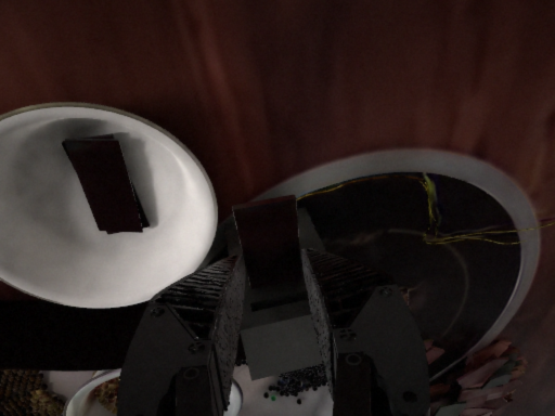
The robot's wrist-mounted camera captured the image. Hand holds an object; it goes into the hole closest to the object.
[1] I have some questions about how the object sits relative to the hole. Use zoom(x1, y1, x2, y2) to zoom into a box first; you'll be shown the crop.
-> zoom(160, 140, 390, 370)
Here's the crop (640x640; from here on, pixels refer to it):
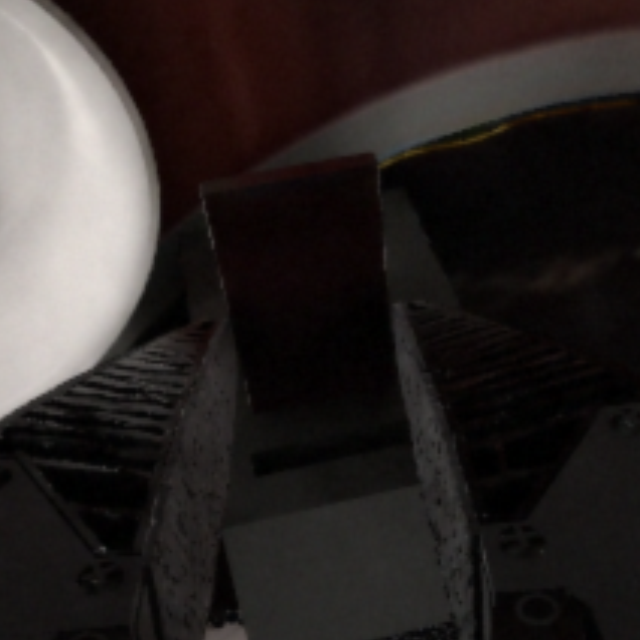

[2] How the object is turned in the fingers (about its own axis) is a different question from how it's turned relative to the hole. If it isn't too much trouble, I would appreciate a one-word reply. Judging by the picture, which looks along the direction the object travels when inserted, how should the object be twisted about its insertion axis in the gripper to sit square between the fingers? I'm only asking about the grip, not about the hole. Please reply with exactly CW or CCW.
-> CW

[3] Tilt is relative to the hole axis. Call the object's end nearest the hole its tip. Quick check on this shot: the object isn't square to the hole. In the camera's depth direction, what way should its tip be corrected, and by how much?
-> Toward the camera, 9°

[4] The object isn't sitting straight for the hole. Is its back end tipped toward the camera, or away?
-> Toward

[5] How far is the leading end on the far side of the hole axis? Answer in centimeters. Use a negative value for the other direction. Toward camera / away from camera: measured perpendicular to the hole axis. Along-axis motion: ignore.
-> 0.94

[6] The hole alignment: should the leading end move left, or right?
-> right

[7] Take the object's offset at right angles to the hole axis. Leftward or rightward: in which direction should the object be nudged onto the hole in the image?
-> Rightward

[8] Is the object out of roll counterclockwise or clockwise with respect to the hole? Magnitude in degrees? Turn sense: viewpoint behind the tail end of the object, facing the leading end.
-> clockwise, 3°

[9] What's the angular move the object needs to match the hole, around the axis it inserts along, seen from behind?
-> 3 degrees counterclockwise

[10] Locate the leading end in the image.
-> (323, 397)

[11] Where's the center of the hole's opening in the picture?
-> (334, 447)

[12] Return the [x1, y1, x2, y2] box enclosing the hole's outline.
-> [250, 418, 420, 477]

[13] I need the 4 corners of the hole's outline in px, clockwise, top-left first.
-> (250, 453), (411, 418), (420, 440), (254, 477)

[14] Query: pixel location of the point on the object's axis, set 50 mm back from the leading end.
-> (293, 199)

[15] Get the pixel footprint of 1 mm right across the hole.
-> 5.8

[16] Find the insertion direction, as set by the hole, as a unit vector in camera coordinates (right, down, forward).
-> [0.09, 0.81, 0.58]

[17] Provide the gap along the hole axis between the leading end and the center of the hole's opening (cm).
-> 0.27 cm

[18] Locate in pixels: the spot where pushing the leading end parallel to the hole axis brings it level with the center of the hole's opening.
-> (324, 407)

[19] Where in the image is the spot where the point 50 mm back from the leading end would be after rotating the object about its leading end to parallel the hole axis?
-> (291, 166)
